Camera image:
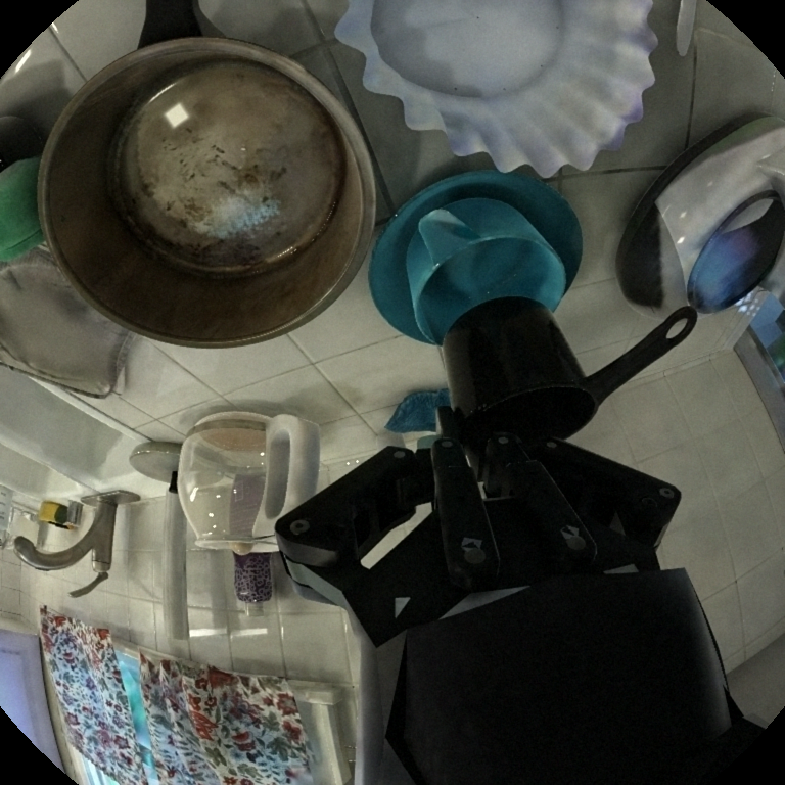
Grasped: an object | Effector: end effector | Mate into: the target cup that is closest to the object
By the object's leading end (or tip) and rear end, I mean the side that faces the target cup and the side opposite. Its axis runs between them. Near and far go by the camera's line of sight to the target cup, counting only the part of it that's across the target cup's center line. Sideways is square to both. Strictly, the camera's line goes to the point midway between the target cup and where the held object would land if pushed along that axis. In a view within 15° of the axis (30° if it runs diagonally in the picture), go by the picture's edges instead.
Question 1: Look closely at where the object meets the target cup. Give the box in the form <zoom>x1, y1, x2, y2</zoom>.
<zoom>290, 120, 650, 480</zoom>
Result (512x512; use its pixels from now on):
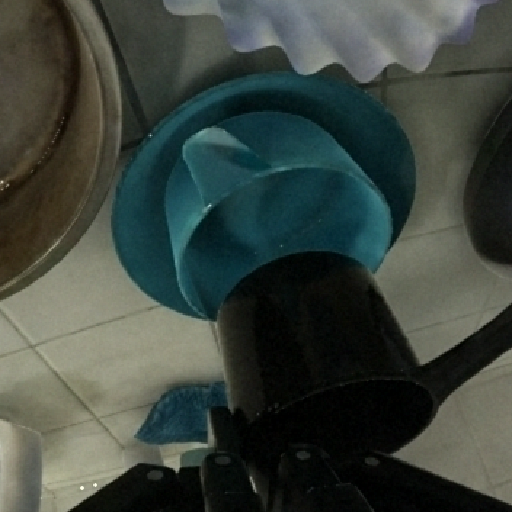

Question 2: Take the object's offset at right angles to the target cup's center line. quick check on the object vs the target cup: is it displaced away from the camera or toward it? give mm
away from the camera, 14.6 mm

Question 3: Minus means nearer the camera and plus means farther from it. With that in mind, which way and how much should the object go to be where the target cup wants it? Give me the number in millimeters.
-14.6 mm

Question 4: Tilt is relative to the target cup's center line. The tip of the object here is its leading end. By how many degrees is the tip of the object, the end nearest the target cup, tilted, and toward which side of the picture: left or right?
2° to the right

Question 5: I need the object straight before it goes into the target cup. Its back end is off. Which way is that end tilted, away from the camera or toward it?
Toward the camera.

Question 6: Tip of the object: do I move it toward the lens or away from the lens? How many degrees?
Toward the lens, 4°
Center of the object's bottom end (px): (297, 309)
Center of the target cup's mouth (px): (290, 259)
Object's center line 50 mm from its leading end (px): (331, 412)
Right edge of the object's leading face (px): (372, 281)
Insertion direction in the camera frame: [-0.14, -0.85, 0.51]
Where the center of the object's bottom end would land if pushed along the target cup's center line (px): (287, 284)
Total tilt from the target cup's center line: 4°
